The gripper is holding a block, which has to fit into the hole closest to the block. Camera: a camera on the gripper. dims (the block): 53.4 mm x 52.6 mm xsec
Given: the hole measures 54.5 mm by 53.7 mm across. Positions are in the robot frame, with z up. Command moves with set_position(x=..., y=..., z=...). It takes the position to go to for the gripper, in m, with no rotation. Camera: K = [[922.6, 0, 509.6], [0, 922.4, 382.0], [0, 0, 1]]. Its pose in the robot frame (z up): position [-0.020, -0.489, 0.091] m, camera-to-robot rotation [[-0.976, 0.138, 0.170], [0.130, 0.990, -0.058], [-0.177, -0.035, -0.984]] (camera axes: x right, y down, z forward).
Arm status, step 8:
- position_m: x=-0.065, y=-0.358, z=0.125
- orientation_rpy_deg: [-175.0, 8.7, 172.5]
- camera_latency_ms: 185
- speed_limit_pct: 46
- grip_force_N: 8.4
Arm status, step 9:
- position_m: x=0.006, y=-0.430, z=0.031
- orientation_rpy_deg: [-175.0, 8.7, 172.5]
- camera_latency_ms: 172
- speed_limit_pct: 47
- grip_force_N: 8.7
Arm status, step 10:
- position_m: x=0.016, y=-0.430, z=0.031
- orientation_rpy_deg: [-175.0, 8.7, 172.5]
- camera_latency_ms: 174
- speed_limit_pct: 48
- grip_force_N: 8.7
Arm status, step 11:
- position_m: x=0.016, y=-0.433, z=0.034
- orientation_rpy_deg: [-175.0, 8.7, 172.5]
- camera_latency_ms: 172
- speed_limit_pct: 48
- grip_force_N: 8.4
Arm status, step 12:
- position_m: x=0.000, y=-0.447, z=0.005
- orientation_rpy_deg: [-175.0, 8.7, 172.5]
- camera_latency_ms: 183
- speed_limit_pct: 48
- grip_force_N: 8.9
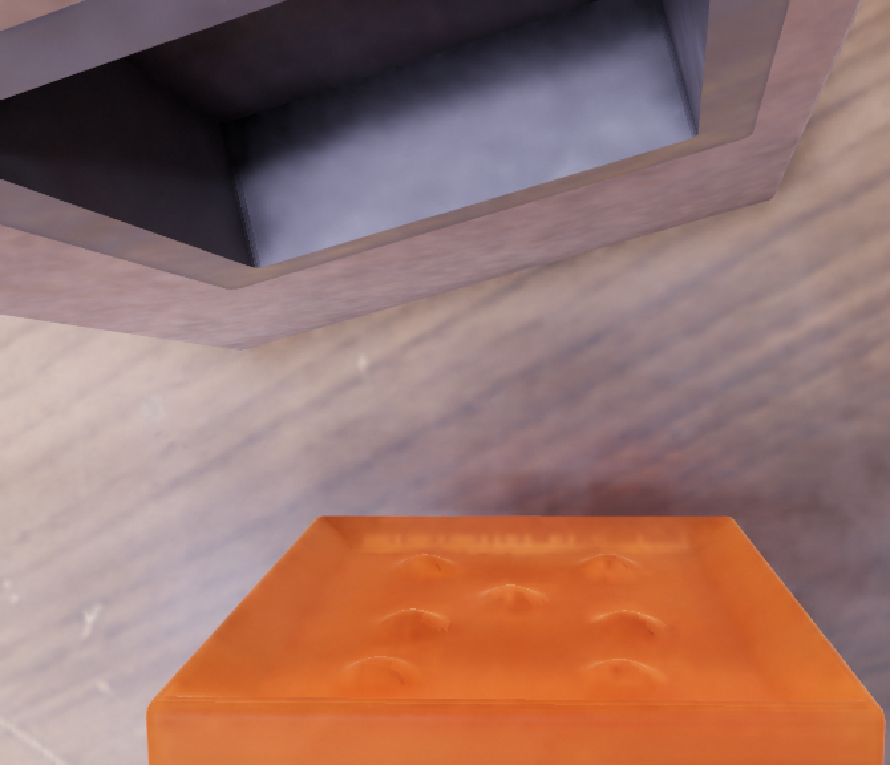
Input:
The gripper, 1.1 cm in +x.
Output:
set_position(x=0.011, y=-0.447, z=0.005)
